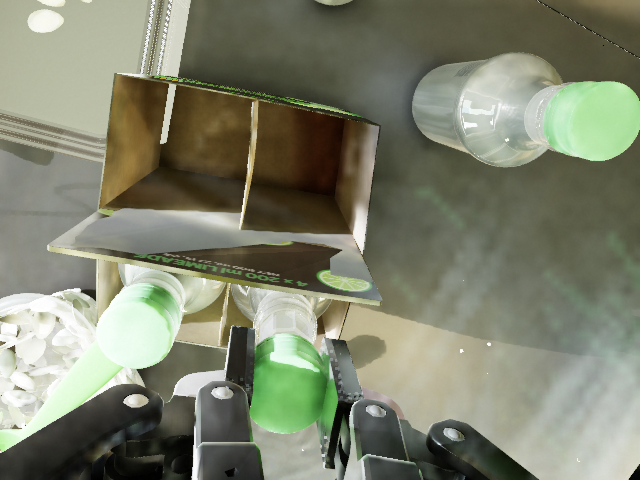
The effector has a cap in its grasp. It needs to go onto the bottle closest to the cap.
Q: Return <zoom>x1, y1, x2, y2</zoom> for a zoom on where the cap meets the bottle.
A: <zoom>190, 290, 350, 450</zoom>
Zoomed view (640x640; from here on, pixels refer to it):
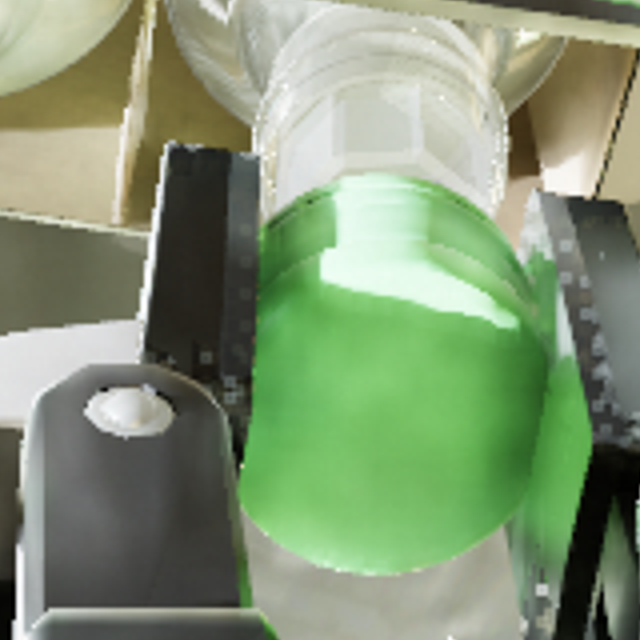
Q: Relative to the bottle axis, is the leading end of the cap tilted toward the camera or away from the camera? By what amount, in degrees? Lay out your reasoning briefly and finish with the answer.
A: Leading end at [377, 317]
10 mm back along its center line: [382, 376]
If it were straight, that would be at [378, 386]
The difference has a component of 9.8 px toward the camera
At about 11.4 px/mm, that's 9.8 / 11.4 = 0.9 mm
Its rear end leans asin(0.9 / 10) = 5° that way, so its leading end points away from the camera
Answer: Away, 5 degrees
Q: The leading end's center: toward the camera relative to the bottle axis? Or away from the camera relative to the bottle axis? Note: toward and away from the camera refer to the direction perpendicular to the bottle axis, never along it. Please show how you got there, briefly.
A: Leading end at [377, 317], bottle at [384, 248]
Gap along the axis ≈ 14.8 mm
Pushed straight on, it lands at [374, 227]
Its miss has a component of 21.5 px toward the camera
Scale that way ≈ 10.11 px/mm
Offset = 21.5 / 10.11 = 2.1 mm
Answer: Toward
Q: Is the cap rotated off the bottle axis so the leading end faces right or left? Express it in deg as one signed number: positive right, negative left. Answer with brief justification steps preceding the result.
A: Leading end at [377, 317]
10 mm back along its center line: [382, 376]
If it were straight, that would be at [378, 386]
The difference has a component of 4.4 px right
At about 13.11 px/mm, that's 4.4 / 13.11 = 0.3 mm
Its rear end leans asin(0.3 / 10) = 2° that way, so its leading end points left
Answer: -2
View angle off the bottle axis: 29 degrees
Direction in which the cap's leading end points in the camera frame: [-0.11, -0.21, 0.97]
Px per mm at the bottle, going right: 11.3
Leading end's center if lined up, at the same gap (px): [387, 339]
